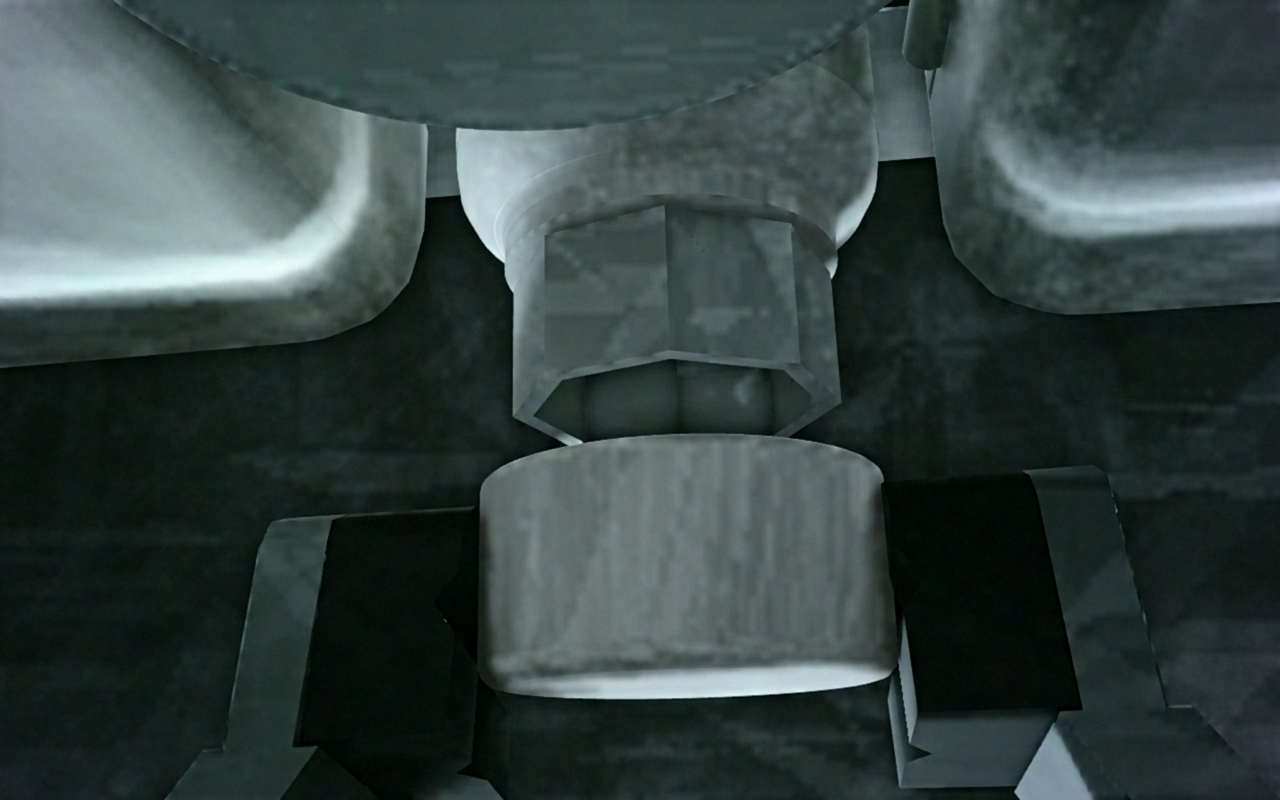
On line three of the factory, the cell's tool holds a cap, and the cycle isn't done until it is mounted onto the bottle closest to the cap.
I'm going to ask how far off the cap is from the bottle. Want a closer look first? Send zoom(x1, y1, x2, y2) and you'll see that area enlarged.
zoom(390, 230, 960, 800)
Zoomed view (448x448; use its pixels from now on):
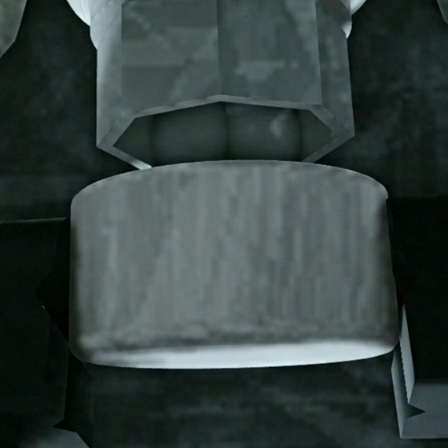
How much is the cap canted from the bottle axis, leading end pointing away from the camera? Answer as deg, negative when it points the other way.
-1
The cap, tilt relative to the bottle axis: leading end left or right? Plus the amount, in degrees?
0°
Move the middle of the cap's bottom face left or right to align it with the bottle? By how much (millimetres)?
0 mm
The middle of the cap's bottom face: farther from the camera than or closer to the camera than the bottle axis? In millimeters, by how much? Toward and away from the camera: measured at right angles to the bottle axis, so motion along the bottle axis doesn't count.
farther, 2 mm
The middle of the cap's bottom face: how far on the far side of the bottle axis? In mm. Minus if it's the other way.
2
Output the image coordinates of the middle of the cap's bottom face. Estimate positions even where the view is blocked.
[228, 202]
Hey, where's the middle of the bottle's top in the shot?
[224, 141]
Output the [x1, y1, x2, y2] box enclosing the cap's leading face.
[71, 158, 387, 234]
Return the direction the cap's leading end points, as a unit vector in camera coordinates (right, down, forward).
[-0.02, -0.95, 0.30]
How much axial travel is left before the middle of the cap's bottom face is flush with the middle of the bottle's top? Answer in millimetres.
5 mm
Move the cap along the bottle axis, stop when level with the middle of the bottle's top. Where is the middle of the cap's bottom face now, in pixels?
[226, 147]
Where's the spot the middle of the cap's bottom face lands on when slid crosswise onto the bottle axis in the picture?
[226, 197]
